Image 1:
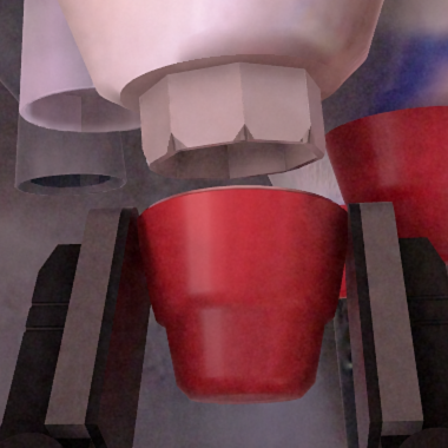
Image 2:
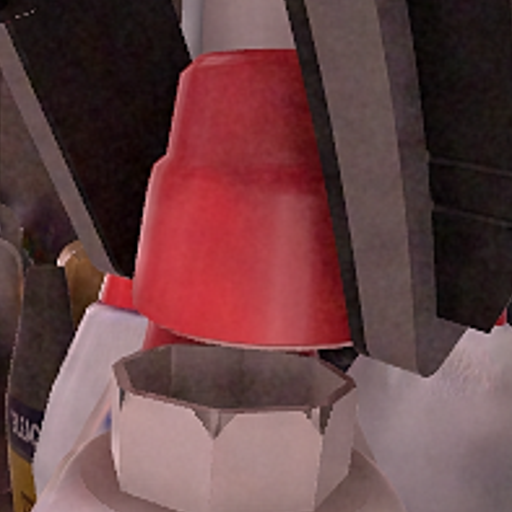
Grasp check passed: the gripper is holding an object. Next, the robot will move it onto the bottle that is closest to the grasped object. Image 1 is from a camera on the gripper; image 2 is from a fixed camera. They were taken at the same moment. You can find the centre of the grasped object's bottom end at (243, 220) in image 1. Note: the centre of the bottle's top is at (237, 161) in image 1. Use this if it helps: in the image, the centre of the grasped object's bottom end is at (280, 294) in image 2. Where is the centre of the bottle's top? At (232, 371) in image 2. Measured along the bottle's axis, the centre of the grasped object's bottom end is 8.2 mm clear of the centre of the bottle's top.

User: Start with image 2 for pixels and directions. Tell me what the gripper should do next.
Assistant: Tilt the object's rear end 4° right and 10° farther from the camera, pivoting on its leading end. Move the object 5.0 mm left and 5.8 mm closer to the camera. Then guide it straight on.
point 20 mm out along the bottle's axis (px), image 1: (248, 290)
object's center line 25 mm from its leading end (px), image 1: (245, 376)
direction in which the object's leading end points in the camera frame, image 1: [-0.02, -0.93, 0.37]
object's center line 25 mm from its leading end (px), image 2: (279, 82)
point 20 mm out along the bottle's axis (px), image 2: (241, 192)
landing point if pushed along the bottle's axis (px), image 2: (275, 360)
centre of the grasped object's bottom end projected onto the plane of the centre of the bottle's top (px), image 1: (239, 171)
